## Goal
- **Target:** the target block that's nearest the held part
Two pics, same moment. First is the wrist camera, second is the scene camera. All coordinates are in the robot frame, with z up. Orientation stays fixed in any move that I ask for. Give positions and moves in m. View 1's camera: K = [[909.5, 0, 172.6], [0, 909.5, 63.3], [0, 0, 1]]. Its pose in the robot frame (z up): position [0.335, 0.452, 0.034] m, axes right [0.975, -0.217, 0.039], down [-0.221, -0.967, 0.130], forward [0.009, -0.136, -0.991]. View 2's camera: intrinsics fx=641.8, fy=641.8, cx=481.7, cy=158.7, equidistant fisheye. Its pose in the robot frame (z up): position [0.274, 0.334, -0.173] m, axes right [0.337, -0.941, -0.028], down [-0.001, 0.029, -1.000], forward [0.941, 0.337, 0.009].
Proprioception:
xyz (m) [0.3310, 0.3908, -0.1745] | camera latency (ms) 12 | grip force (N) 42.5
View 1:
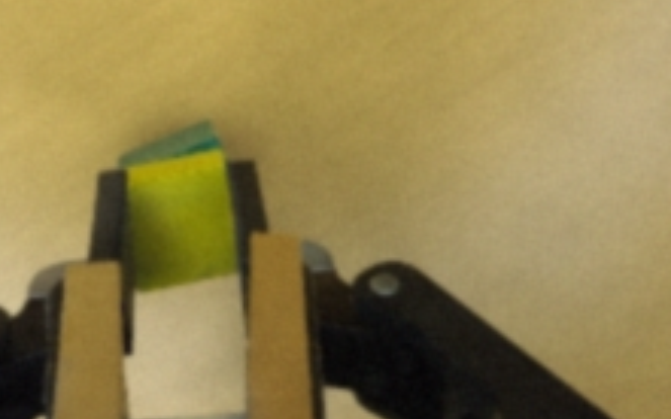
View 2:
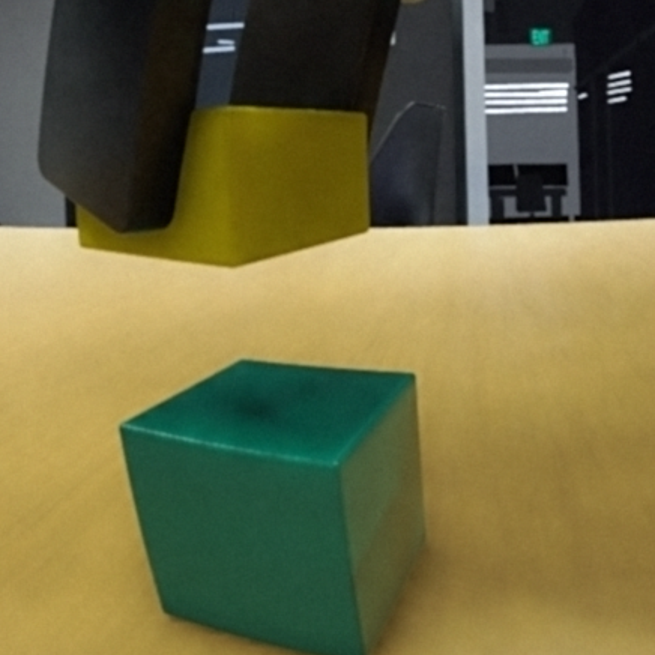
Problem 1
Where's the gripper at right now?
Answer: [0.3310, 0.3908, -0.1745]

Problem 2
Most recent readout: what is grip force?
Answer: 42.5 N
